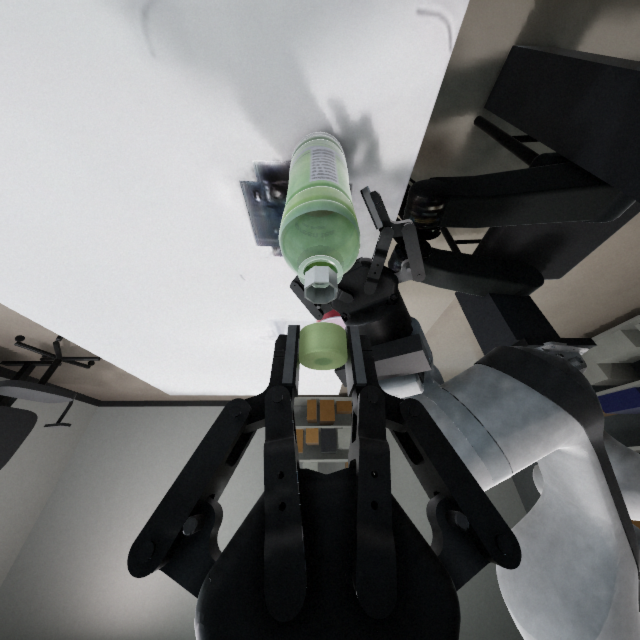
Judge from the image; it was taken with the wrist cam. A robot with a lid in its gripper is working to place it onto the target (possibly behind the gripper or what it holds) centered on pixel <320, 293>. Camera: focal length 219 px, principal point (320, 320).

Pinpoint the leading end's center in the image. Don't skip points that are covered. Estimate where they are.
(322, 334)

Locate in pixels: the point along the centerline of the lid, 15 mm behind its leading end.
(323, 357)

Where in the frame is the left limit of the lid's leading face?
(299, 335)

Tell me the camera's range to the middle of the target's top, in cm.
14.9 cm

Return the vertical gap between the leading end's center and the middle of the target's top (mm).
28.6 mm

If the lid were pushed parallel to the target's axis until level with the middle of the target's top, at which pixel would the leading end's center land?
(322, 299)

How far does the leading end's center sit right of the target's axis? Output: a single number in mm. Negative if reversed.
0.8

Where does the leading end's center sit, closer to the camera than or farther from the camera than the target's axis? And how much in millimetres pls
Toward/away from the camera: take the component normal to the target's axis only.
Farther, 6.7 mm

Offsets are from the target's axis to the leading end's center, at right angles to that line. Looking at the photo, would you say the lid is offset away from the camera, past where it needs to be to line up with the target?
Yes
